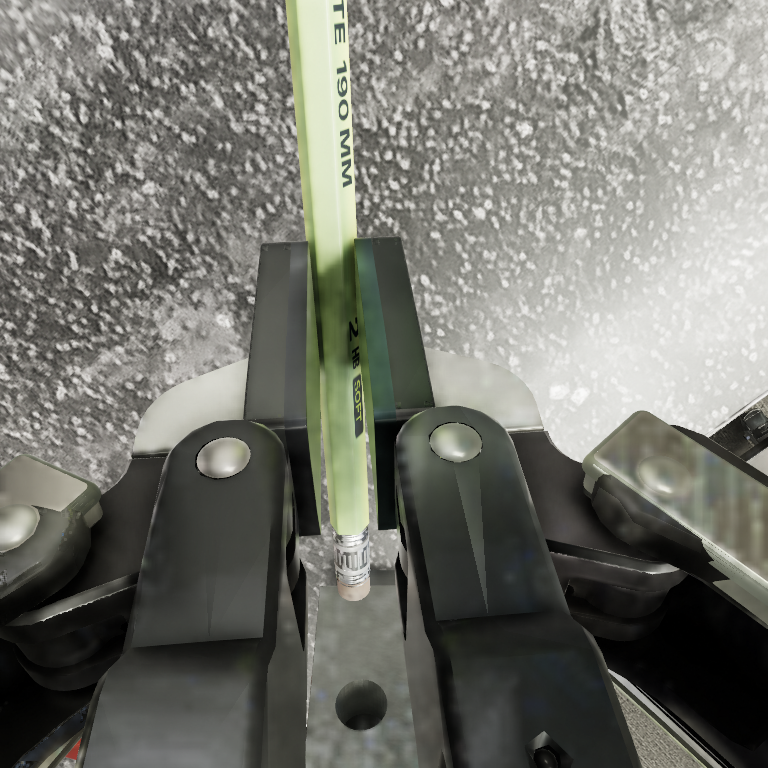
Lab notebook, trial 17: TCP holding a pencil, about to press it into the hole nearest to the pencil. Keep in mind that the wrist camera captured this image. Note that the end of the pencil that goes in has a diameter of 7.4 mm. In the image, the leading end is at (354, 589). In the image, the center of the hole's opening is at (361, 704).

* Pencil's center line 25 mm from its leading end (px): (348, 501)
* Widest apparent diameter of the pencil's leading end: 32 px
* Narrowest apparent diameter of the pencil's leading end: 25 px
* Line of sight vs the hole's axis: 28°
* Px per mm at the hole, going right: 4.3
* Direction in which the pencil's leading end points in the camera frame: [0.02, 0.84, 0.54]
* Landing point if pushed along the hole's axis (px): (360, 676)

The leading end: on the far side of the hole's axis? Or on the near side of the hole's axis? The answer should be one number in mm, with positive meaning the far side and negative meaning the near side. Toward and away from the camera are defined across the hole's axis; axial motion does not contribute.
7

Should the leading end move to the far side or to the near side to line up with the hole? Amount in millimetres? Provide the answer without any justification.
7 mm to the near side

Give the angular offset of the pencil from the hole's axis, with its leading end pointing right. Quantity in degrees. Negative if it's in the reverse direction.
-1

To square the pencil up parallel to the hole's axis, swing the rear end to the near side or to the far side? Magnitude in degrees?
4° to the near side

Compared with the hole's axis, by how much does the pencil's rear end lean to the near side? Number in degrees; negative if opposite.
-4
